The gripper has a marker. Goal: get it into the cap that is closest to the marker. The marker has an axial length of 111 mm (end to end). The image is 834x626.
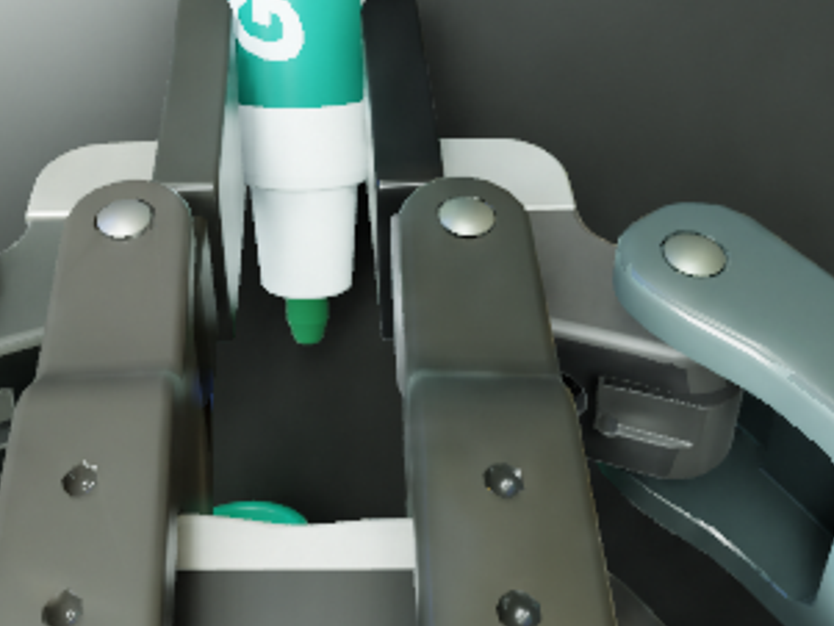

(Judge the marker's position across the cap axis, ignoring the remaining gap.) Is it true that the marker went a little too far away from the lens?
No
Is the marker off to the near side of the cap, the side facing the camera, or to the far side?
near
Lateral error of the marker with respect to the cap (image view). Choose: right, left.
Right
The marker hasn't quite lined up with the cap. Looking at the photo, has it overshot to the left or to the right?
It has overshot to the right.
